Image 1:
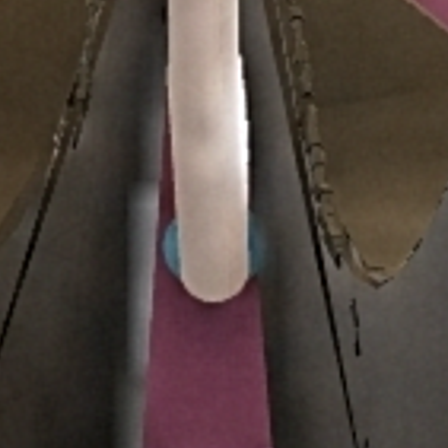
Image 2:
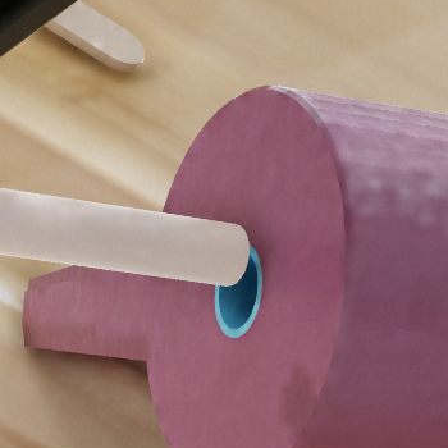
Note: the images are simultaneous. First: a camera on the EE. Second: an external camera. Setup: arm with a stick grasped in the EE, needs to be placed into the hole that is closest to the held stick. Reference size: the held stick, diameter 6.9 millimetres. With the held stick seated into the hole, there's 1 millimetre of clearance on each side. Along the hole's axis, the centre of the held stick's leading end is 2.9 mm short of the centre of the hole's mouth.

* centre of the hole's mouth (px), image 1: (215, 244)
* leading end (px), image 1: (214, 271)
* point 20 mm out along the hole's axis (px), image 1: (213, 125)
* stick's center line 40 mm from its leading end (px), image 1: (203, 25)
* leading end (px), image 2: (234, 255)
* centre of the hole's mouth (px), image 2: (238, 290)
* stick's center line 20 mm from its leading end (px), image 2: (75, 232)
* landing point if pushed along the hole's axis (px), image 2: (256, 258)
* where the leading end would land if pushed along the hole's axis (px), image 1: (214, 287)

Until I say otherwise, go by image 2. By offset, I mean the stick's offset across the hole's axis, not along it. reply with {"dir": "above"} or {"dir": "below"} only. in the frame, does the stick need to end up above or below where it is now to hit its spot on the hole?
{"dir": "below"}

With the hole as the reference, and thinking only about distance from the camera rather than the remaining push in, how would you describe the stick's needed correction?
Further from the camera

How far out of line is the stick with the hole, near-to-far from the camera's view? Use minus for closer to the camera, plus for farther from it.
-3.4 mm

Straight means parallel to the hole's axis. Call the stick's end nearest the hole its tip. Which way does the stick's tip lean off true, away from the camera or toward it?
Away

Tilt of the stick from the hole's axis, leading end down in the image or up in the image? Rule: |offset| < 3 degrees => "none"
none

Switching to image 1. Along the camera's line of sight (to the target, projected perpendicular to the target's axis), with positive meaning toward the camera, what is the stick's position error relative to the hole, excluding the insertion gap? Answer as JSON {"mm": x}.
{"mm": 5.1}

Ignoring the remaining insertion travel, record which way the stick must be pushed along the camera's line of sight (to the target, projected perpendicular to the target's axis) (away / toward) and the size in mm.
Away, 5.1 mm
